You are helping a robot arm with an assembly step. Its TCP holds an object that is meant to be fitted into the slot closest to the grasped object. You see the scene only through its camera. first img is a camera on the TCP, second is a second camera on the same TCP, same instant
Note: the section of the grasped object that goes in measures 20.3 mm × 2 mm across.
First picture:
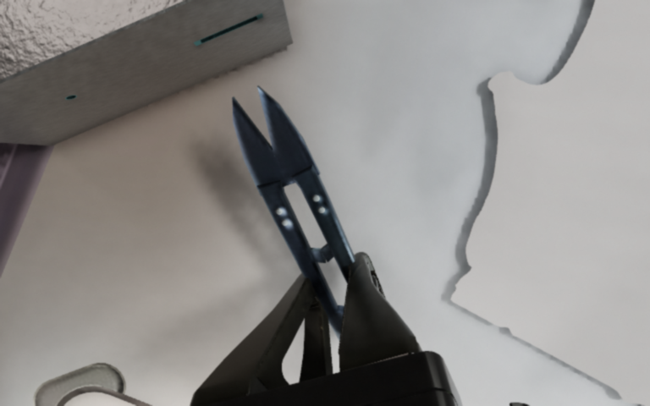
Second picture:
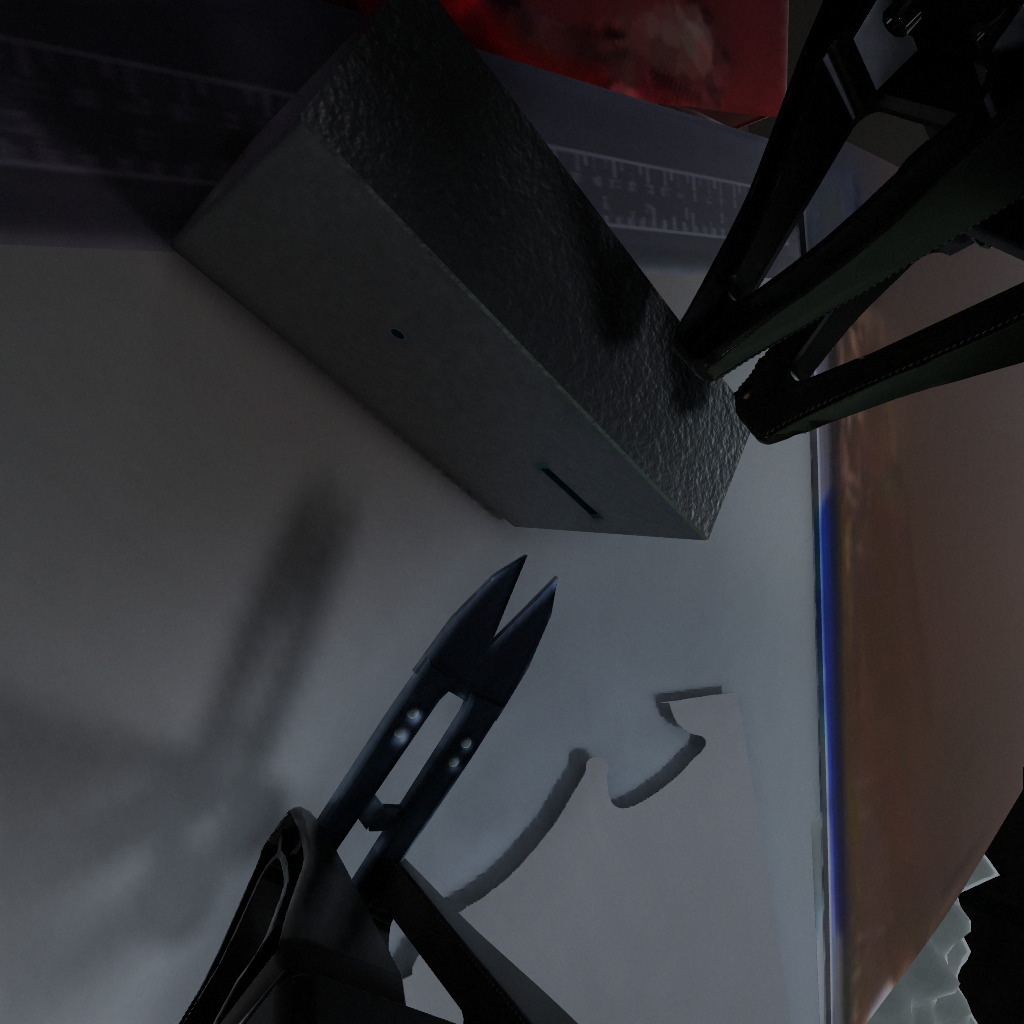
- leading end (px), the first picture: [245, 91]
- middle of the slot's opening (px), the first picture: [228, 29]
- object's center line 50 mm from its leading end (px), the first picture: [305, 215]
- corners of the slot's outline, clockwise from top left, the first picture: [199, 40], [256, 16], [257, 19], [201, 43]
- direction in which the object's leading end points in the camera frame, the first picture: [-0.39, -0.86, -0.34]
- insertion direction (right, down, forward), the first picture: [-0.38, -0.92, -0.10]
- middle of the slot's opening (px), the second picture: [569, 491]
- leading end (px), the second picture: [541, 565]
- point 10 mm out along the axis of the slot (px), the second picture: [554, 525]
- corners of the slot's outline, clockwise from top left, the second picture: [539, 468], [548, 468], [598, 514], [589, 513]
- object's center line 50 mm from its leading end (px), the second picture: [422, 745]
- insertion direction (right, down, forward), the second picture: [0.43, -0.85, 0.32]
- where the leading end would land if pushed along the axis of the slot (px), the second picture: [578, 486]
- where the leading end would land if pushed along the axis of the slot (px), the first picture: [218, 27]

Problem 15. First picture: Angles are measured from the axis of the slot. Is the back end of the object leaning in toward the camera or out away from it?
away

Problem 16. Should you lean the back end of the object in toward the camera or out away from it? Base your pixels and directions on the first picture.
toward

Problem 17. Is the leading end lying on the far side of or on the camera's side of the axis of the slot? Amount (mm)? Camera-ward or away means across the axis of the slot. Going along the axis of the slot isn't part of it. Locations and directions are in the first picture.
camera's side, 5 mm

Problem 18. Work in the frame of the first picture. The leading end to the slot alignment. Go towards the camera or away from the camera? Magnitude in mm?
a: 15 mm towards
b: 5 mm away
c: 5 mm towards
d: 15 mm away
b

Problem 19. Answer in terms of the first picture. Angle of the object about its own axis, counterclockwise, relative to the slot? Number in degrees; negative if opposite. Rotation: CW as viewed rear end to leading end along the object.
13

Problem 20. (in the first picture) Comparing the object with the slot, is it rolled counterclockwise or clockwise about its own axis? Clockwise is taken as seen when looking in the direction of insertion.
counterclockwise
